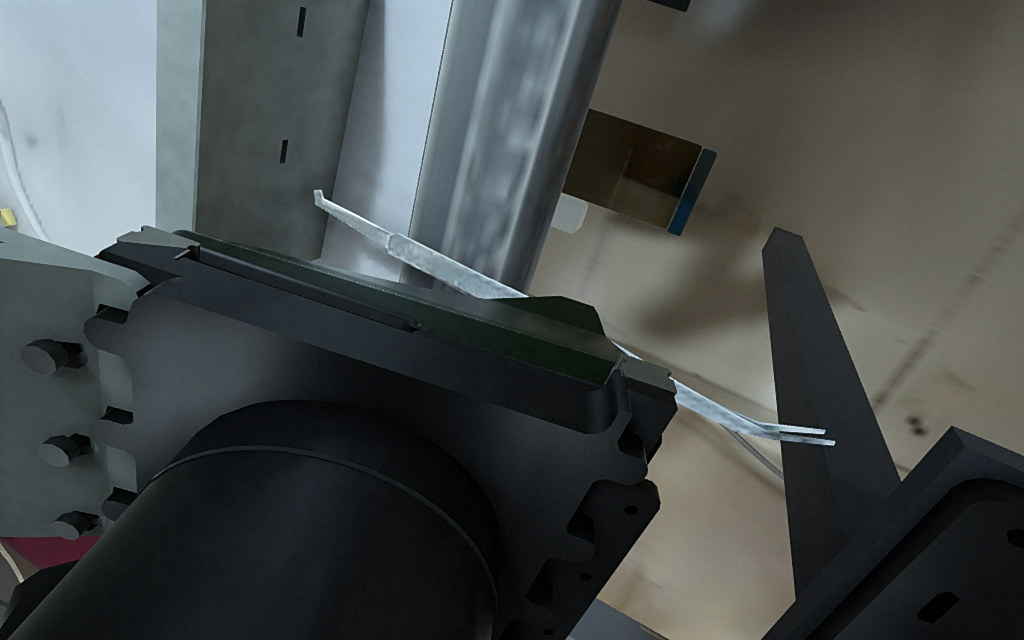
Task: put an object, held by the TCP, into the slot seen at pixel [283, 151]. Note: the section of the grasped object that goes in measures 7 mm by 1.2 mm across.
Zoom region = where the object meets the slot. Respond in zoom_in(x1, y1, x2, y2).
zoom_in(250, 110, 420, 280)
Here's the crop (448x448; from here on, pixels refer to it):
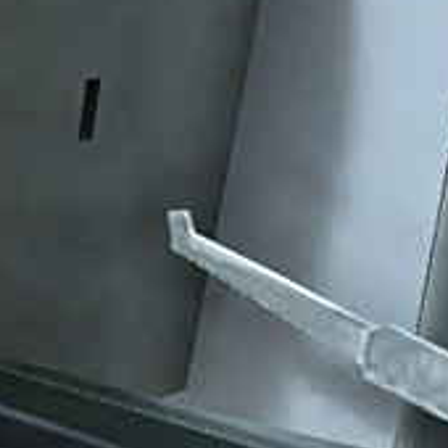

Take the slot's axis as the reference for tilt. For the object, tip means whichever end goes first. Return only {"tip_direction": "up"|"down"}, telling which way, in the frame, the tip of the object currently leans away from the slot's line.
{"tip_direction": "down"}

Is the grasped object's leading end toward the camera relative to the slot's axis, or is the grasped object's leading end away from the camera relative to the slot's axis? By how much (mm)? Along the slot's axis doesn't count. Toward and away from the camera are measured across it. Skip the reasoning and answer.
away, 22.4 mm

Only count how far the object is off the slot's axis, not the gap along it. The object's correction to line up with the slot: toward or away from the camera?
Toward
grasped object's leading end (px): (168, 225)
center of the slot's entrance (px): (89, 110)
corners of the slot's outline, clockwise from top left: (86, 79), (101, 78), (92, 139), (77, 141)
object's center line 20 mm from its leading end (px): (283, 284)
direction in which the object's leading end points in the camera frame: [-0.87, -0.46, 0.17]
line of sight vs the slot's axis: 52 degrees
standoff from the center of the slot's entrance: 2.3 mm
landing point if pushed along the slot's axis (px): (156, 218)
